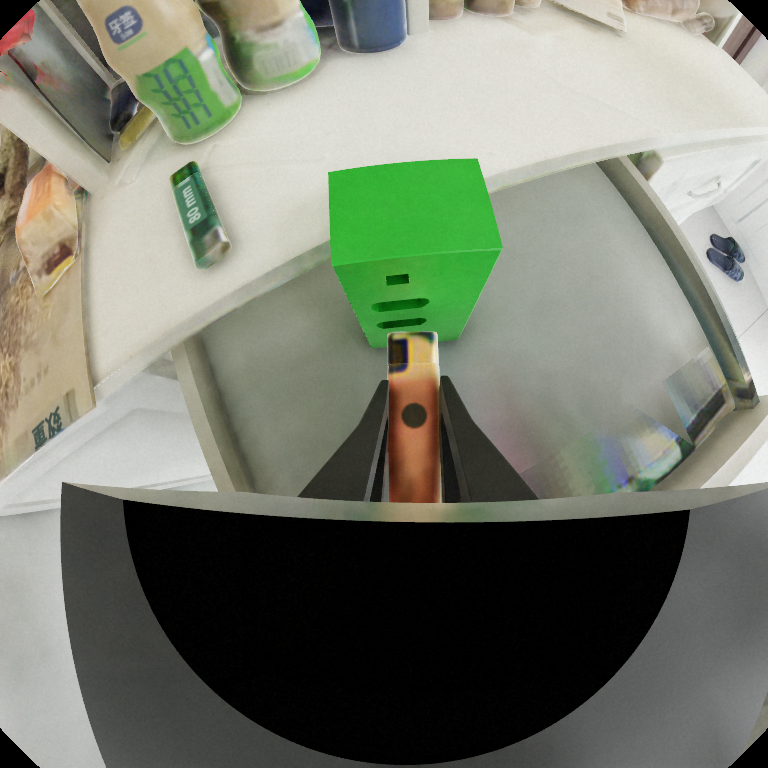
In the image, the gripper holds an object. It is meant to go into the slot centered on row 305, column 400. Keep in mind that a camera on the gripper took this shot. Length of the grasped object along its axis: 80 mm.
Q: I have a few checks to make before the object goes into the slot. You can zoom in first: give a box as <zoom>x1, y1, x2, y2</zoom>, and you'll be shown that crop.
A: <zoom>300, 240, 600, 540</zoom>
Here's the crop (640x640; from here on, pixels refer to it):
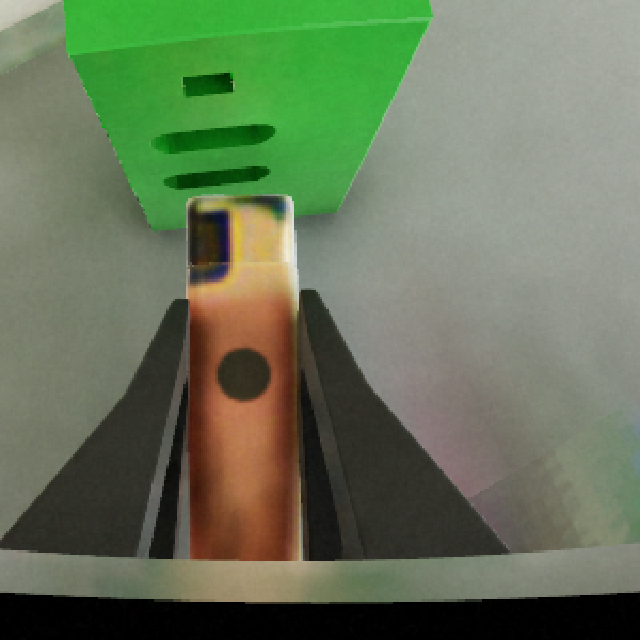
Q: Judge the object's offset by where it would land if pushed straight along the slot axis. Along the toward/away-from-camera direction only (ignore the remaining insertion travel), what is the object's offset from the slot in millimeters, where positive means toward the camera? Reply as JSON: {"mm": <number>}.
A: {"mm": -12}
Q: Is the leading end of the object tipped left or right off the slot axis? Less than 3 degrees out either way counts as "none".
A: right
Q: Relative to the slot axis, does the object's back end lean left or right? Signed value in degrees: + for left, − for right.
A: 5
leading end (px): (239, 199)
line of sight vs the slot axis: 70 degrees
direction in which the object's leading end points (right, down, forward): [-0.01, -0.99, 0.11]
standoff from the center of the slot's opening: 9 mm
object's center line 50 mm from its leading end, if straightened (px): (265, 440)
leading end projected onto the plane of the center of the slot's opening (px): (234, 156)
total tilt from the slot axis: 5 degrees
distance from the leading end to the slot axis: 13 mm
